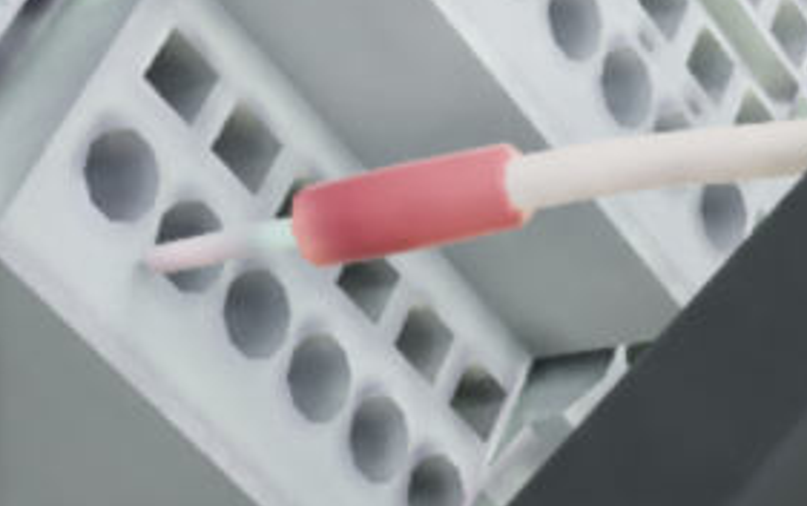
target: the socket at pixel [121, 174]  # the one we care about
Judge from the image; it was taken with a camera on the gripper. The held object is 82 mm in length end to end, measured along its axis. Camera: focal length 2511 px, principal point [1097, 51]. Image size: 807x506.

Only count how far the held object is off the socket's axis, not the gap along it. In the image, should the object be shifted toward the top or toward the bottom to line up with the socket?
Toward the top

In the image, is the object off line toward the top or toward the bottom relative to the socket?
Toward the bottom

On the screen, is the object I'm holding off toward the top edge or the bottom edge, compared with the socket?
bottom

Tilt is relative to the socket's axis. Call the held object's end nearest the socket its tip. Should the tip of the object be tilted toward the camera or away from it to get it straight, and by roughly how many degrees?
Away from the camera, 11°

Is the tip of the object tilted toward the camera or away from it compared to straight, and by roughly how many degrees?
Toward the camera, 11°
